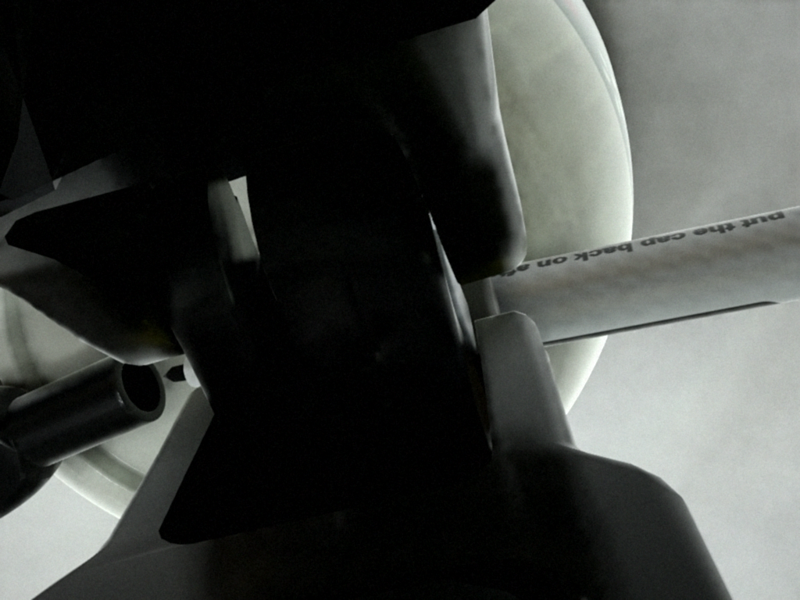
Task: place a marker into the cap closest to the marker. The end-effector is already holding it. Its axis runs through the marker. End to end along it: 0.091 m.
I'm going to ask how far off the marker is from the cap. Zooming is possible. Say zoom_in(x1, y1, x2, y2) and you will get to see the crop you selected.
zoom_in(80, 310, 220, 450)
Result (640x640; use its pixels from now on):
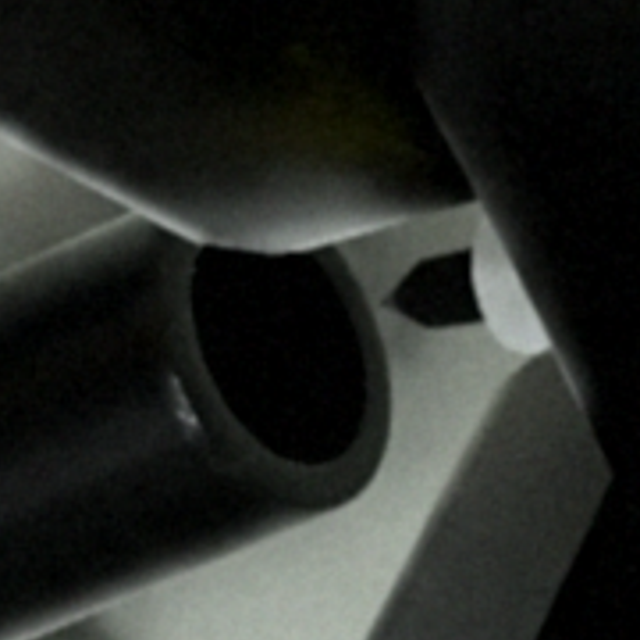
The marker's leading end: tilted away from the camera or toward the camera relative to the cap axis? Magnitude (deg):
toward, 4°
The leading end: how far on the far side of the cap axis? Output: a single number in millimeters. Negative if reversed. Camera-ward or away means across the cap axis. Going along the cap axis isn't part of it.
-1.9
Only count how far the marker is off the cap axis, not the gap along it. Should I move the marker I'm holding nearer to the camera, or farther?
I should move it farther.
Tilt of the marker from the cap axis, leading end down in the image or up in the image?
up
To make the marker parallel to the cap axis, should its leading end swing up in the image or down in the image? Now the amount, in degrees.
down, 11°
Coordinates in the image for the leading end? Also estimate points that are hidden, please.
(378, 304)
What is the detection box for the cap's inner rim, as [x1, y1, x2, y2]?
[191, 219, 366, 464]
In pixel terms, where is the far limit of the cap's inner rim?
(349, 310)
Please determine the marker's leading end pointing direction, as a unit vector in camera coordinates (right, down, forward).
[-0.95, 0.19, 0.24]
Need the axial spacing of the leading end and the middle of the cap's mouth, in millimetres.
4.6 mm
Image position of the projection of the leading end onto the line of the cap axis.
(411, 283)
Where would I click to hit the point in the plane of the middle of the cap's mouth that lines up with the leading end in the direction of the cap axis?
(247, 361)
